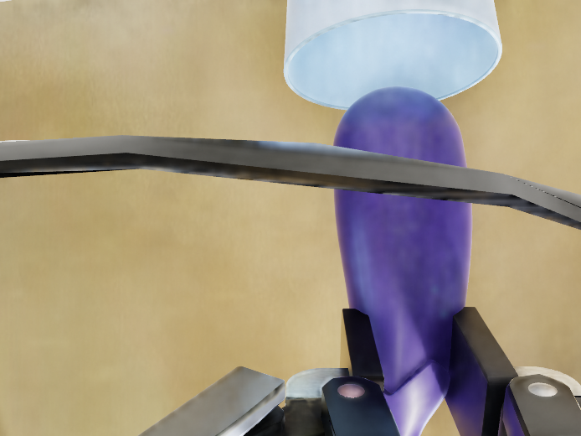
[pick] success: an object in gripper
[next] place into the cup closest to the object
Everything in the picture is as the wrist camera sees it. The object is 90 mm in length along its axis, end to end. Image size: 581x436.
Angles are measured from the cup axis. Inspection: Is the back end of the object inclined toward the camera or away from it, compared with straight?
The back end is inclined 5° away from the camera.
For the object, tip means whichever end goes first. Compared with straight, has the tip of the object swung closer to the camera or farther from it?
closer
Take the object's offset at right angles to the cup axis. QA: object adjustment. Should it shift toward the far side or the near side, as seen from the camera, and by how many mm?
Near side, 7.0 mm
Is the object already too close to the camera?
No
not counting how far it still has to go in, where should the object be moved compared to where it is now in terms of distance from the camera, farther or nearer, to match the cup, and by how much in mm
nearer, 7.0 mm
